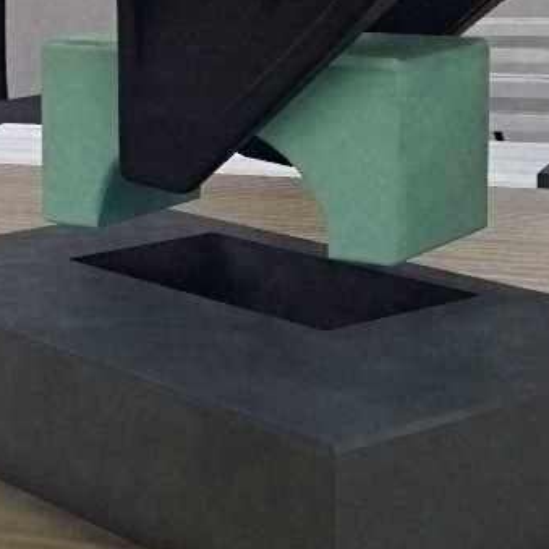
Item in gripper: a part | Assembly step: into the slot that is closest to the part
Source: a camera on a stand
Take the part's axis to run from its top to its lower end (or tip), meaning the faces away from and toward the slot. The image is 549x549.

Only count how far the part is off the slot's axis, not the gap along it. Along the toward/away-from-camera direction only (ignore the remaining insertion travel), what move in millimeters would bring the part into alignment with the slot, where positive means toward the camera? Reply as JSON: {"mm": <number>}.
{"mm": -5.0}
